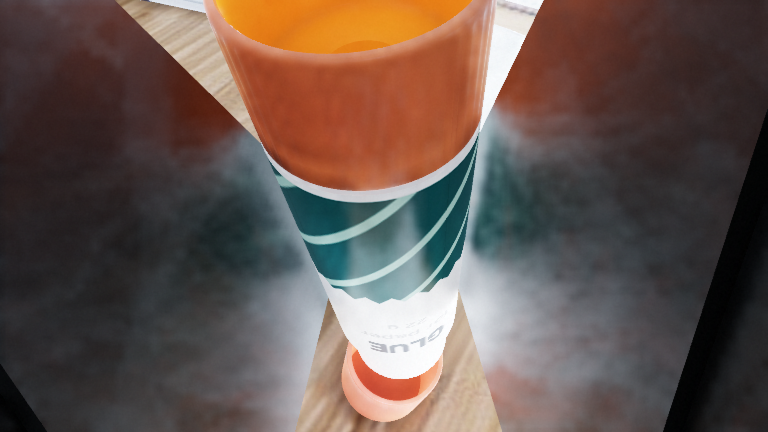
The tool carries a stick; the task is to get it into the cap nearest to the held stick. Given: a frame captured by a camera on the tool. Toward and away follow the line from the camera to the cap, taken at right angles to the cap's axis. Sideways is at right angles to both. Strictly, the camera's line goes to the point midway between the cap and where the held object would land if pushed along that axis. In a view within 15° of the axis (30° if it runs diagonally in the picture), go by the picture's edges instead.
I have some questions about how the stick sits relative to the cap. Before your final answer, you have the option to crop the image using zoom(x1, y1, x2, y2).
zoom(210, 22, 620, 432)
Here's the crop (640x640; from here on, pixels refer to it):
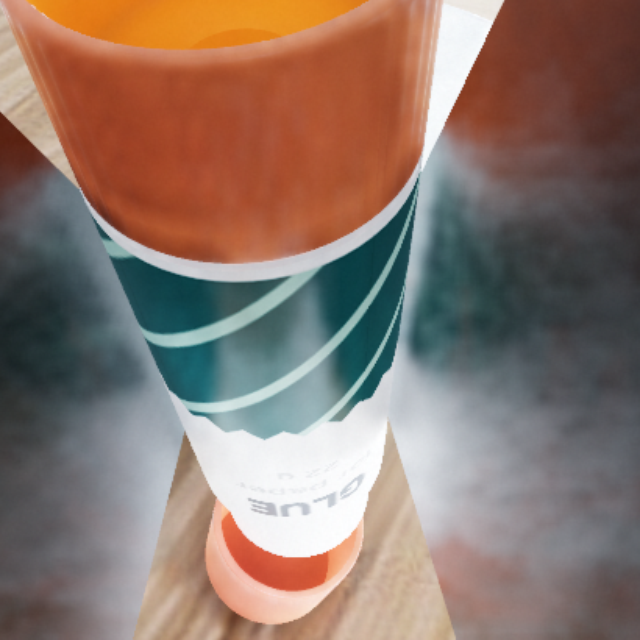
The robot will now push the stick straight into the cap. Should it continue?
Not yet. Tilt the stick's rear end 11 deg right and 6 deg farther from the camera, pivoting on its lower end. Shift the stick 1.6 mm right and 2.2 mm closer to the camera. Then slide it straight in.
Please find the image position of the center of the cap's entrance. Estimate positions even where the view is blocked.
(289, 519)
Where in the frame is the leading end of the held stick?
(297, 484)
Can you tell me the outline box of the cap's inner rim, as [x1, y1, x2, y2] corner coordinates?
[220, 453, 356, 591]
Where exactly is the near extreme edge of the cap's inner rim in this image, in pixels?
(256, 581)
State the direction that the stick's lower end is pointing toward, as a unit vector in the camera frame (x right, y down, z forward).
[0.08, 0.54, 0.84]
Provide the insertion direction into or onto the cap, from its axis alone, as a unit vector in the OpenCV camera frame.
[-0.14, 0.54, 0.83]
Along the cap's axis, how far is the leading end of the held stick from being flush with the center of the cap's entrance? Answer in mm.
10.0 mm
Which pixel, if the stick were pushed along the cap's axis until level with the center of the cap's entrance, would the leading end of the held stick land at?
(287, 503)
